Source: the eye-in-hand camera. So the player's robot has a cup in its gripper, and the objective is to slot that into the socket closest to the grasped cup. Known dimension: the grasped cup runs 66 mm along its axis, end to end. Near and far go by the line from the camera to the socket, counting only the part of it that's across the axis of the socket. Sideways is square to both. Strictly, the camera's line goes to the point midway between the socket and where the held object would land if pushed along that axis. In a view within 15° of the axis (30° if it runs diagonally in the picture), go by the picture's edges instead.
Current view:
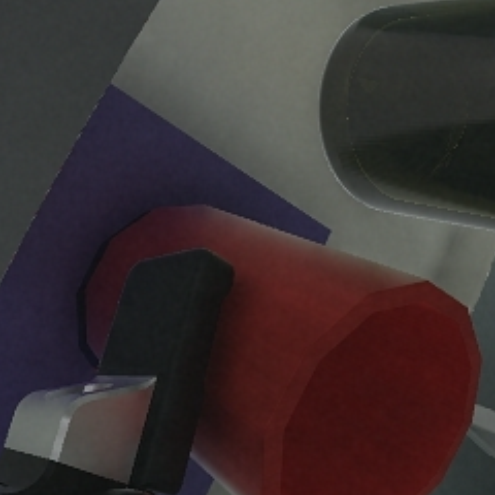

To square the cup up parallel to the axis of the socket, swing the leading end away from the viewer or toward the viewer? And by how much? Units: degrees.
Toward, 1 degree

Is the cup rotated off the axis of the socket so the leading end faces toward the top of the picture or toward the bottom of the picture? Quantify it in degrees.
Up, 3 degrees

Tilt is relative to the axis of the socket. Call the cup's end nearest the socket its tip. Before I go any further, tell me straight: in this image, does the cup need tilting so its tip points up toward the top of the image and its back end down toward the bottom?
No

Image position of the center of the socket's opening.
(169, 307)

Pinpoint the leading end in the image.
(178, 303)

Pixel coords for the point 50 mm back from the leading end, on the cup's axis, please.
(319, 388)

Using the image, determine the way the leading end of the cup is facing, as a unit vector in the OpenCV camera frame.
[-0.57, -0.14, 0.81]

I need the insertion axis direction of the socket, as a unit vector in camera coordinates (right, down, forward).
[-0.61, -0.11, 0.79]

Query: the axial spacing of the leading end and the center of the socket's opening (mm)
4 mm

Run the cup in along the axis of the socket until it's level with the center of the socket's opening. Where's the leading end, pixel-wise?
(170, 299)

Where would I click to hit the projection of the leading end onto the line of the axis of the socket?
(177, 311)

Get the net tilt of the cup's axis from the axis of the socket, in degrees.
3 degrees
